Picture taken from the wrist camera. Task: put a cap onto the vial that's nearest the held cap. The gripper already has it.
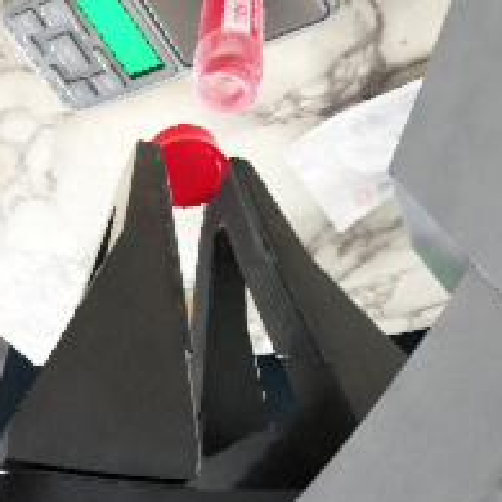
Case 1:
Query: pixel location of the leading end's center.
(183, 152)
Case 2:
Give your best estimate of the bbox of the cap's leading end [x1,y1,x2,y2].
[147, 122, 218, 181]
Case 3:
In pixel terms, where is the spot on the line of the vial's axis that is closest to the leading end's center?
(221, 161)
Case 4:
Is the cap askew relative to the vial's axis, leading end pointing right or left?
left
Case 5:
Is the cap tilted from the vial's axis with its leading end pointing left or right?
left
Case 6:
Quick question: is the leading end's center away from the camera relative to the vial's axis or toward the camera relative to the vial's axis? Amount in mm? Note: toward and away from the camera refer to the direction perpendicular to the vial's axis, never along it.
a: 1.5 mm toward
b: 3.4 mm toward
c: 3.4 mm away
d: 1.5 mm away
a
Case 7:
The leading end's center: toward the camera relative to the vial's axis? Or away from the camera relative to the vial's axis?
toward
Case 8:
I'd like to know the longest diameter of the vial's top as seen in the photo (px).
62
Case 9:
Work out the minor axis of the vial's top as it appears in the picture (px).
46
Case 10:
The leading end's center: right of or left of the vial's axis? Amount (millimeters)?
8.7 mm left
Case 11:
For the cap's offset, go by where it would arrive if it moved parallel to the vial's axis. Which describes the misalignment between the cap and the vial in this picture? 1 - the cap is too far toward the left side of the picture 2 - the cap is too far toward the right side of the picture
1
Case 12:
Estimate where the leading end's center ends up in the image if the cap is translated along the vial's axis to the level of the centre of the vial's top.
(192, 85)
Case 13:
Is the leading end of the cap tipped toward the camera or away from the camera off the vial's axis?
away
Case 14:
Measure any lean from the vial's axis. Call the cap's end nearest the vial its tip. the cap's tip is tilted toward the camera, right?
no
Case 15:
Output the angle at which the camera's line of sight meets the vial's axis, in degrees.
42
